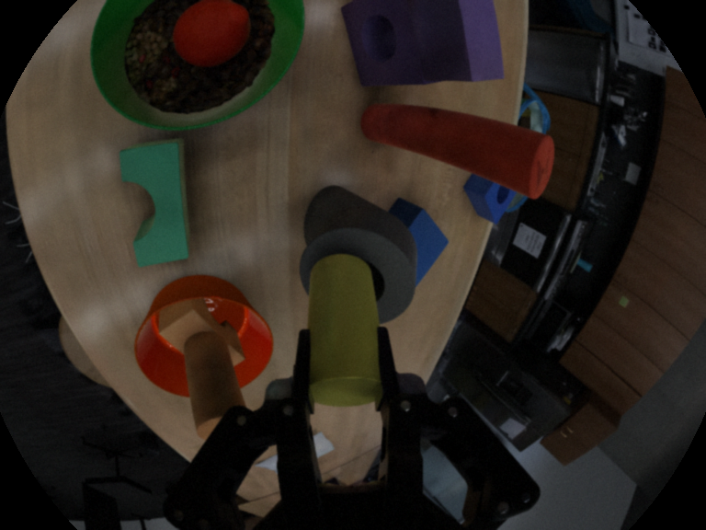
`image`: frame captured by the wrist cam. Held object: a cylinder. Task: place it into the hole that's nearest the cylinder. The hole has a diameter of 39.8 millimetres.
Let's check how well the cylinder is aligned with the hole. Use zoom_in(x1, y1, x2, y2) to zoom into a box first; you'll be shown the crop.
zoom_in(200, 220, 440, 460)
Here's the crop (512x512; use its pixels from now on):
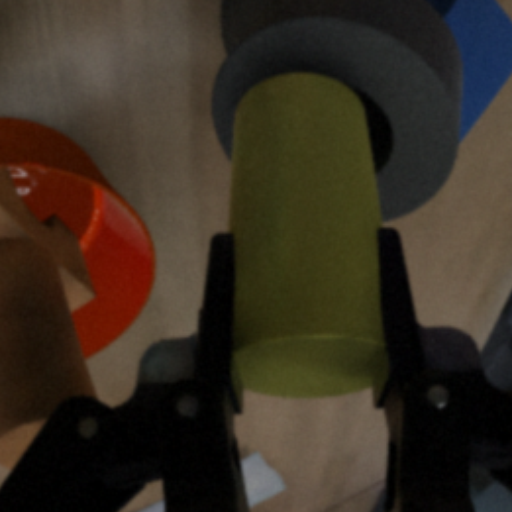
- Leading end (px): x=300, y=122
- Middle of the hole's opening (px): x=329, y=135
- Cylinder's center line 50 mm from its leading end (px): x=305, y=274
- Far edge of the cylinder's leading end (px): x=282, y=163
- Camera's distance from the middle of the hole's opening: 17.4 cm
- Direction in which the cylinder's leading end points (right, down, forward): [-0.06, -0.68, 0.73]
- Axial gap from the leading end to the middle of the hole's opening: 7.7 mm
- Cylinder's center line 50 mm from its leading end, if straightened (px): x=240, y=247
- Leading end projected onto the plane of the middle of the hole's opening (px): x=307, y=107
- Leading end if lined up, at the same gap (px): x=323, y=150
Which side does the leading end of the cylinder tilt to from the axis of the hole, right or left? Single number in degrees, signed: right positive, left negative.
-19
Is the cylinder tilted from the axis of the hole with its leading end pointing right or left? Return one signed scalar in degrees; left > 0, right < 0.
19
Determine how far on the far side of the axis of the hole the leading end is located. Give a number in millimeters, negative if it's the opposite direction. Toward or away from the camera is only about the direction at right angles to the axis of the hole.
-6.3
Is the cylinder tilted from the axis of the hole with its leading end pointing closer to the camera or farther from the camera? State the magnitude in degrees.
Closer, 4°
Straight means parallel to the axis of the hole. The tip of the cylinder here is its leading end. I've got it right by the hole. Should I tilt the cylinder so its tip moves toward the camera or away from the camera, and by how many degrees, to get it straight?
Tip away from the camera, 4°
